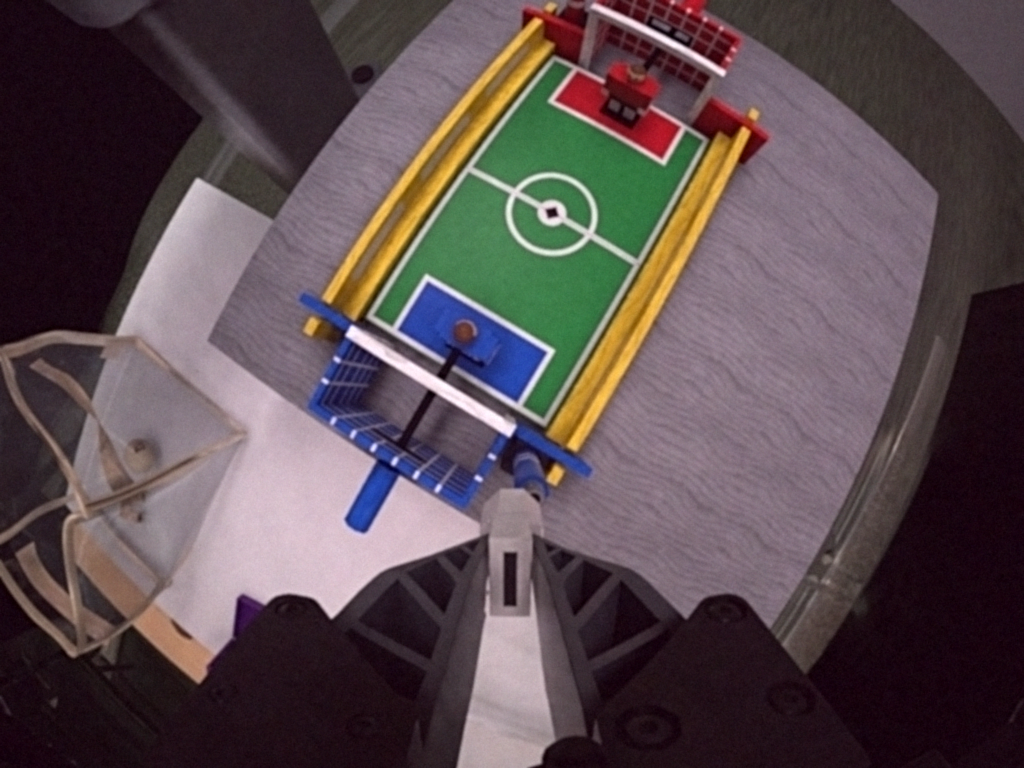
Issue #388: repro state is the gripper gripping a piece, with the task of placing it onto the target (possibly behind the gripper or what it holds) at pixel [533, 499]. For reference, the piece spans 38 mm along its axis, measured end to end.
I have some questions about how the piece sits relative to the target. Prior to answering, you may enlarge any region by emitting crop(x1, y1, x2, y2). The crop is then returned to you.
crop(450, 470, 570, 590)
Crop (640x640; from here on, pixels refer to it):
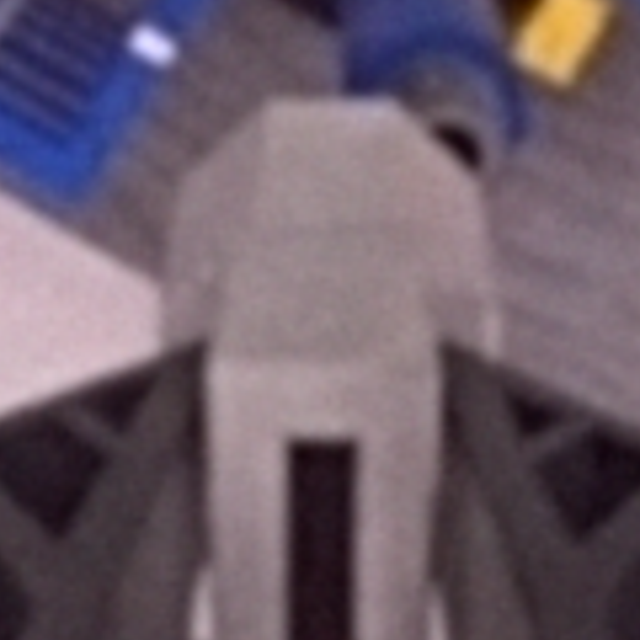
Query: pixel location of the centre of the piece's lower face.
(329, 236)
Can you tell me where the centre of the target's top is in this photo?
(447, 158)
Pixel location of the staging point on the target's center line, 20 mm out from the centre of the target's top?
(465, 238)
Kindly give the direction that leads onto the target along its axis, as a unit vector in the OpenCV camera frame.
[0.00, 0.03, 1.00]
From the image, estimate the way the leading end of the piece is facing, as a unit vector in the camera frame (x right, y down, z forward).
[0.01, -0.11, 0.99]
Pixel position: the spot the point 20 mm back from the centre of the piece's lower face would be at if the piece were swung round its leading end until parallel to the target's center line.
(330, 343)
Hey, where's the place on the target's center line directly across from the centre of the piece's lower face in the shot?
(464, 234)
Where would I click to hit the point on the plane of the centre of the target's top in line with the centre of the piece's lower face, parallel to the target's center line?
(329, 159)
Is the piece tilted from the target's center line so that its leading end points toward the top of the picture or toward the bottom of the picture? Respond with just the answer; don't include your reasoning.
up
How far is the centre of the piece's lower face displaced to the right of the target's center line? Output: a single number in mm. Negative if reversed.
-7.3
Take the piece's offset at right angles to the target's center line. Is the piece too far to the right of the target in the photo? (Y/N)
N
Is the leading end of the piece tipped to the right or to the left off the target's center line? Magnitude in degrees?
0.6° right
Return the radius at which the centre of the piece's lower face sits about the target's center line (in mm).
7.3
